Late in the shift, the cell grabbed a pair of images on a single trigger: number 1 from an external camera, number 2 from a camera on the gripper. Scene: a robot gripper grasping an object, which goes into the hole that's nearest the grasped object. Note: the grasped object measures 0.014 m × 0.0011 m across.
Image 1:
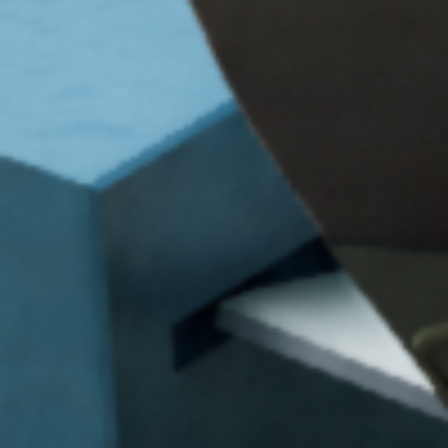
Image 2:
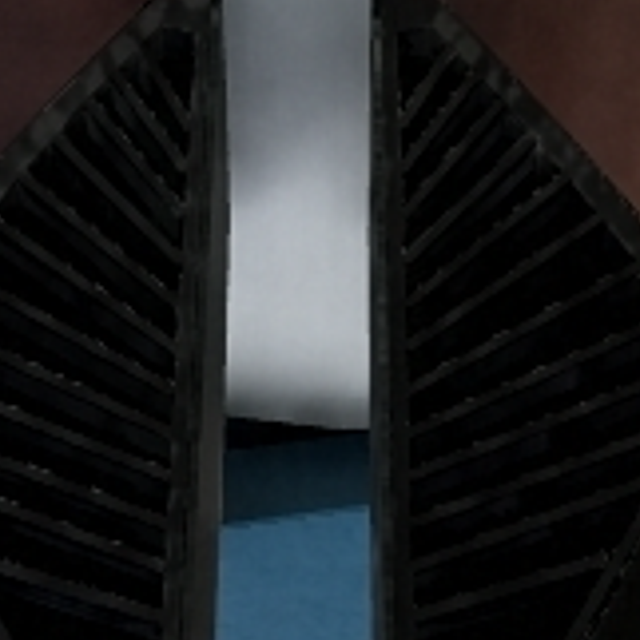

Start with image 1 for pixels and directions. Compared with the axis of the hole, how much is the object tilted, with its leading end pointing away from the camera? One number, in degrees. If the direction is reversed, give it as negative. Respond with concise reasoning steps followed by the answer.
If it were straight, the object would be seen about 54° from end-on
It's seen about 51° from end-on
Its tail end leans 54 - 51 = 3° closer to the camera, so its leading end points farther from the camera
=> 3

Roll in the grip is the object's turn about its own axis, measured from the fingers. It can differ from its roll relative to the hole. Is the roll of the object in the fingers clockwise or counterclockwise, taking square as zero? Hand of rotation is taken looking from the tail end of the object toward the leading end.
clockwise

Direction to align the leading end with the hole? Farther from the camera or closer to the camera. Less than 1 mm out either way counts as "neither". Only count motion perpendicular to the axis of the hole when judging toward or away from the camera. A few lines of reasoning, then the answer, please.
Image 1: leading end at (314, 286), hole at (281, 282)
Image 2: leading end at (299, 420), hole at (300, 430)
Let g be the gap along the axis, d the offset away from image 1's camera, and s the offset downward in image 1
s ≈ -0.4 mm
In image 1 it looks 1.5 mm out along the axis: 0.81 g + 0.58 d = 1.5
In image 2 it looks 0.0 mm across the axis (right is positive): -0.83 d + 0.56 s = 0.0
Solving: g = 2.0 mm, d = -0.3 mm
=> neither

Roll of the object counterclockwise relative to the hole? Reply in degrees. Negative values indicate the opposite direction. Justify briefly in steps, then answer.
Across its leading end, its midline runs from (313, 297) to (315, 274)
Matched to the hole, that would run from (315, 296) to (313, 275)
So it's rolled about 13° clockwise
=> -13
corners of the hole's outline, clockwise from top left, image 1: (171, 325), (387, 193), (389, 240), (174, 373)
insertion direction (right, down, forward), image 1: [-0.78, -0.29, 0.55]
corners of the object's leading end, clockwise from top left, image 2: (227, 410), (373, 422), (372, 431), (225, 419)
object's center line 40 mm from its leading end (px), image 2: (298, 91)
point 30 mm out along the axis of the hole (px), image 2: (274, 200)
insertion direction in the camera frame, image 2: [0.06, 0.66, 0.75]
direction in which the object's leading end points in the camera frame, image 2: [-0.01, 0.66, 0.75]
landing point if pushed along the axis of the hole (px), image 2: (300, 434)
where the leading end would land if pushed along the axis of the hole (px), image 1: (281, 274)
